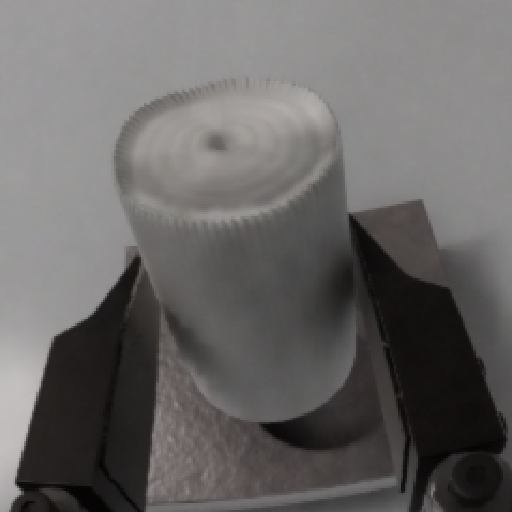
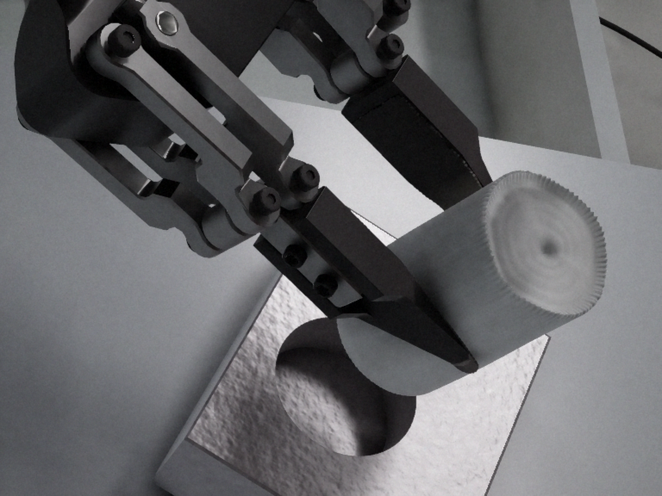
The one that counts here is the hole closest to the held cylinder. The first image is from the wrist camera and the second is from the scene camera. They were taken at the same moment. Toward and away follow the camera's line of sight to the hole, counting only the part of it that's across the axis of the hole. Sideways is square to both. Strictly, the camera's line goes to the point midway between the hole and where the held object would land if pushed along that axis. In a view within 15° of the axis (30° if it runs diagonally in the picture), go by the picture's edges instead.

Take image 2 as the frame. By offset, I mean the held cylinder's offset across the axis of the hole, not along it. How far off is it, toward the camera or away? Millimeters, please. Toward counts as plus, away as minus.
-10.4 mm
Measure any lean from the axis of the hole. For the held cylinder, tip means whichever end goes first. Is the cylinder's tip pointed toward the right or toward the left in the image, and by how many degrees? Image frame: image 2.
Toward the left, 11°
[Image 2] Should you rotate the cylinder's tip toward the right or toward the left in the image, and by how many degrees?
Toward the right, 11°
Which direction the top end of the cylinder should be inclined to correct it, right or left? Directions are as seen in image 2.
It should be inclined to the left.
